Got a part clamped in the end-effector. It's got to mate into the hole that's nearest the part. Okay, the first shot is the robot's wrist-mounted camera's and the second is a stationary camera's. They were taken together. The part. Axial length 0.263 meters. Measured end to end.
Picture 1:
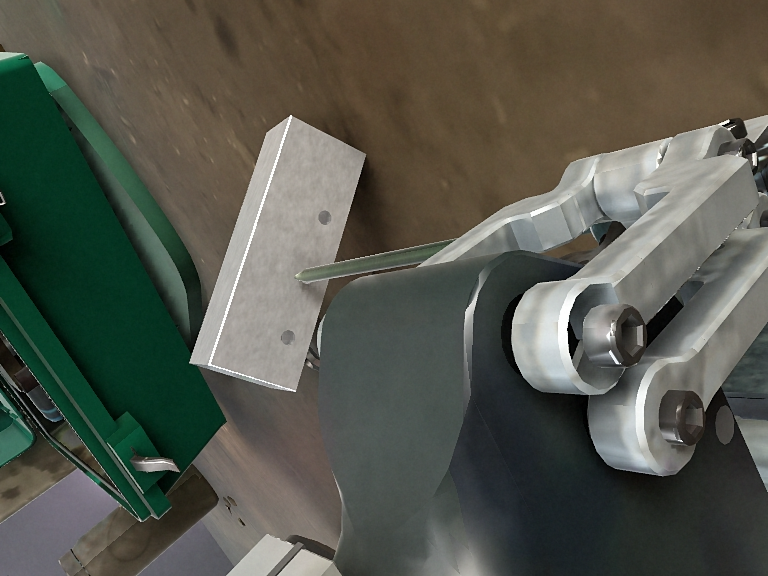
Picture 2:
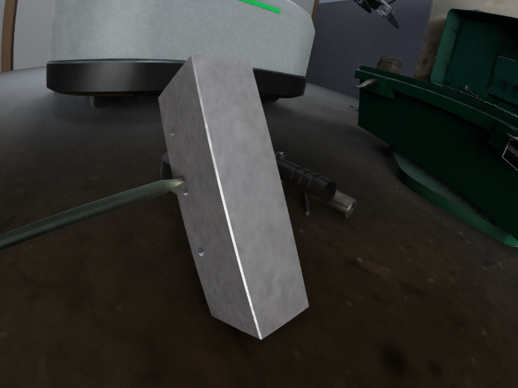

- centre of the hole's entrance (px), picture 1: (307, 276)
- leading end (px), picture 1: (296, 277)
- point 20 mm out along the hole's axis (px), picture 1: (327, 272)
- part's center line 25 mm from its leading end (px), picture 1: (330, 271)
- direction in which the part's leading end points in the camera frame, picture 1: [-0.65, 0.09, 0.76]
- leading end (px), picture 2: (182, 181)
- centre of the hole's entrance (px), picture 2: (184, 188)
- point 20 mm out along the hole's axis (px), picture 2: (141, 197)
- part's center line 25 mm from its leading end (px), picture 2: (125, 198)
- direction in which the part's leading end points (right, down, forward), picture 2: [0.81, -0.29, 0.51]
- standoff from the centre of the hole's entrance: 3 mm
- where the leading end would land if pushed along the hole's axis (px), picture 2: (188, 179)
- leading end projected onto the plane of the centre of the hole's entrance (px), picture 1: (293, 278)
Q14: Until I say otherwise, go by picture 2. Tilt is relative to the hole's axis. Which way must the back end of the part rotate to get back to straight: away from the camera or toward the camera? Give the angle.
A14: Toward the camera, 8°
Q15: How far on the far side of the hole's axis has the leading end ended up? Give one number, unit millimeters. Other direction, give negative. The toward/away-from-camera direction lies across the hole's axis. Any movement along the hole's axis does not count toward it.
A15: -5
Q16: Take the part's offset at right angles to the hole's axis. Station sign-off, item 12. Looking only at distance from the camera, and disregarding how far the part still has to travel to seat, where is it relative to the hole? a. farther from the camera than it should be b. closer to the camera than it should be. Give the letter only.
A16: b
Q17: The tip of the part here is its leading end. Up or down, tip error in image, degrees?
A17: Up 5°
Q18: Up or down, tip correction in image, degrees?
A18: Down 5°
